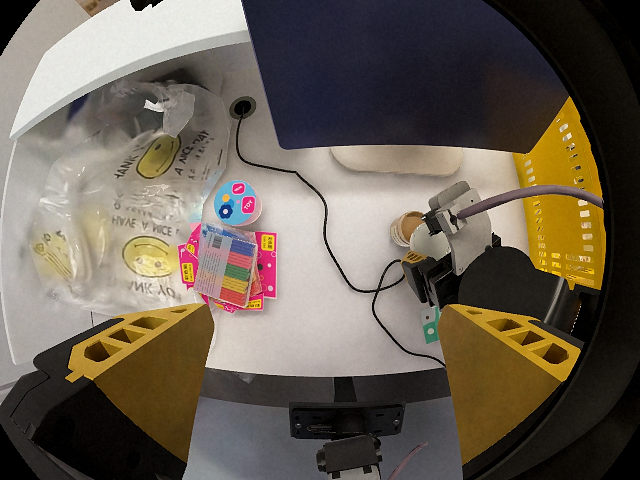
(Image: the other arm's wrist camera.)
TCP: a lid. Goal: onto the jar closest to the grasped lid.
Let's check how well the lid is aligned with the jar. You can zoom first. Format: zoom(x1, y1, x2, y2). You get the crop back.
zoom(350, 190, 470, 310)
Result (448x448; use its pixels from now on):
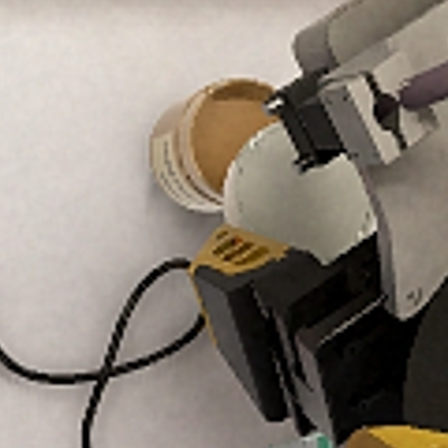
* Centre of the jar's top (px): (246, 140)
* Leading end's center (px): (294, 203)
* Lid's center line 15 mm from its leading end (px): (305, 192)
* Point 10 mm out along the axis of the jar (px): (255, 137)
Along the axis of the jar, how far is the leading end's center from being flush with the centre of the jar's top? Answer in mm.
Hard to tell from this far: about 0 to 34 mm. A closer look would help.
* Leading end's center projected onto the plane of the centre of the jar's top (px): (270, 205)
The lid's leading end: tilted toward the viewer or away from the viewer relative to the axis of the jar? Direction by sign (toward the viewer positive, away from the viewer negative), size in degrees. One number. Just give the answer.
-5
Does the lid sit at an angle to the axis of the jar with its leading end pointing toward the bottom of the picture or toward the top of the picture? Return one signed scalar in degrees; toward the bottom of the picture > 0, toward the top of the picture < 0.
14
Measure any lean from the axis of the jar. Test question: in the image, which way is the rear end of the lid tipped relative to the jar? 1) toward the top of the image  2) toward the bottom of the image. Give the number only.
1
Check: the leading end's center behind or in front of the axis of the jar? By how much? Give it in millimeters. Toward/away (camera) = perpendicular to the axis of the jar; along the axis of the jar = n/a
Behind, 5 mm
